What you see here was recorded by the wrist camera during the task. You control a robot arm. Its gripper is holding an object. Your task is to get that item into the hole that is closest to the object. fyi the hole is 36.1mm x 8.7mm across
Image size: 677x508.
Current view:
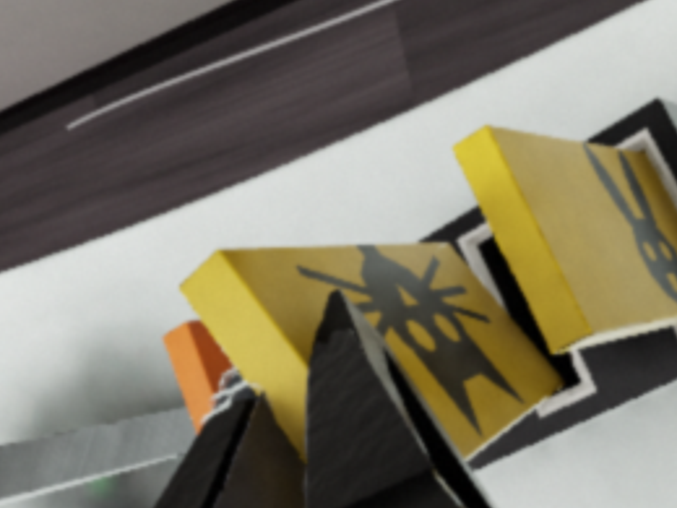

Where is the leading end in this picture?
(491, 321)

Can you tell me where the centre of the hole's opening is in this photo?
(524, 312)

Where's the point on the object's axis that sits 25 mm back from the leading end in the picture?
(455, 333)

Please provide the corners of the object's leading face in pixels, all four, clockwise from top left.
(420, 264), (447, 240), (566, 382), (537, 406)

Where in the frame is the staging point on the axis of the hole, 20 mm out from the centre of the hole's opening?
(480, 318)

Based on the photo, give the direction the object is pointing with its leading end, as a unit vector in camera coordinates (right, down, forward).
[0.37, 0.06, 0.93]

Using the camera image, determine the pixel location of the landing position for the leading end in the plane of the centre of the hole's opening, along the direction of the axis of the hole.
(546, 312)

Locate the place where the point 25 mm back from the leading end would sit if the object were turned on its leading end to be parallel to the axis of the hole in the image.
(424, 332)

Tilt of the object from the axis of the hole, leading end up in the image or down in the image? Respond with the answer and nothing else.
Up

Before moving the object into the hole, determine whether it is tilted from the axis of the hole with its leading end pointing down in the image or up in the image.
Up

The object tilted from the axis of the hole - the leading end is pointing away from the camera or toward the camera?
Away

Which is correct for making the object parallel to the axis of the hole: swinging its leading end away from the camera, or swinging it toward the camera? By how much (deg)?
13° toward

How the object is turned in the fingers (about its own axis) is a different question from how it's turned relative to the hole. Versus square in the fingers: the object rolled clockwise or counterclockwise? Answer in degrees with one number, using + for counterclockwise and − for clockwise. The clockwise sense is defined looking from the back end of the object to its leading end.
13

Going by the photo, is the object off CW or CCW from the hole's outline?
It's off 13° CCW.

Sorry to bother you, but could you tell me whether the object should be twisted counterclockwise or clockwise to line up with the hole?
Clockwise

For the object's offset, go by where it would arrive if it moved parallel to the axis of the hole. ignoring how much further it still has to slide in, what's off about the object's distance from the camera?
it's too close

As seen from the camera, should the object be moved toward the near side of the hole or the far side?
far
